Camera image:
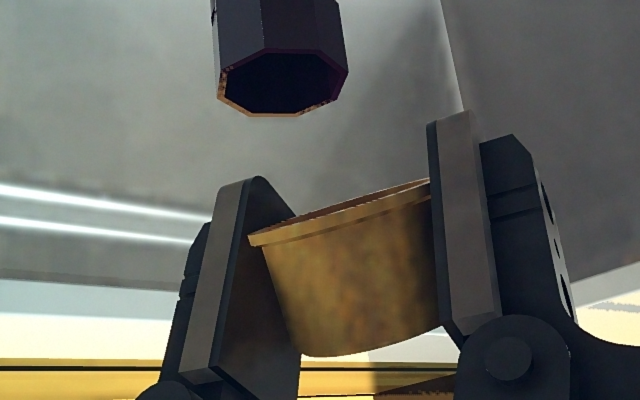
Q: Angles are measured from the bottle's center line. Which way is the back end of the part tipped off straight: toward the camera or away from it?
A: The back end is tipped away from the camera.
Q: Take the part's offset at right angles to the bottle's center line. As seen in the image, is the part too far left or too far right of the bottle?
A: Too far right
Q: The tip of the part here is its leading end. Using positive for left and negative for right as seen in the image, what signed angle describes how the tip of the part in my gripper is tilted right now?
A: 10°
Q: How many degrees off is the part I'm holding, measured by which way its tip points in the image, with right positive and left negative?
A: -10°
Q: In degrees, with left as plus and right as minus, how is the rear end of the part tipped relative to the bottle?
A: -10°
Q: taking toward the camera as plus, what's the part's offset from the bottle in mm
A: +13.5 mm
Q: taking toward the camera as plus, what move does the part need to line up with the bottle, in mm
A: -13.5 mm
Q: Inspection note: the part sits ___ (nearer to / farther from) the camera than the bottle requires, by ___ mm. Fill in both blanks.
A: Nearer to, 13.5 mm
